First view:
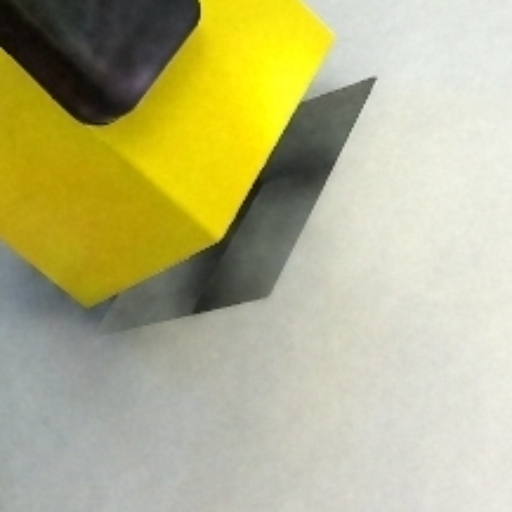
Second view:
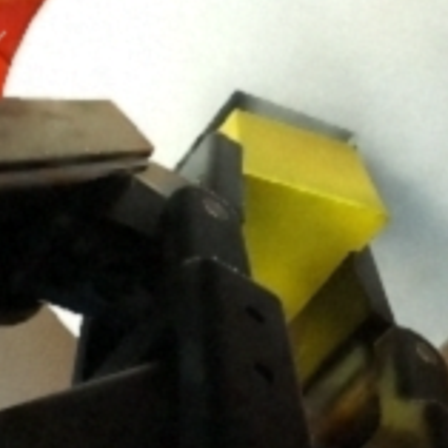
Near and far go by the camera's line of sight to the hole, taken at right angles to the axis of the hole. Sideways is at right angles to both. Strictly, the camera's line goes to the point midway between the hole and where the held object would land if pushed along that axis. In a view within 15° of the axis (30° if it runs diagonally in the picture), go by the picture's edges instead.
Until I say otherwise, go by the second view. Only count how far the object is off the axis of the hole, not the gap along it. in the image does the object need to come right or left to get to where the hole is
left

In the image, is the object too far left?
No

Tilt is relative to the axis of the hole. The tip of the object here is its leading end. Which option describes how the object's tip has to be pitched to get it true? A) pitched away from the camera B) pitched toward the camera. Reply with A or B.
A

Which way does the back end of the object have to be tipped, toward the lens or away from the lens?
Toward the lens

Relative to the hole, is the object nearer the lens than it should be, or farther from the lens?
Farther

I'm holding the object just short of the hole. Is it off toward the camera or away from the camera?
It's off away from the camera.

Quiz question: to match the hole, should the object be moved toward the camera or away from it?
Toward it

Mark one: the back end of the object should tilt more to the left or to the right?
left
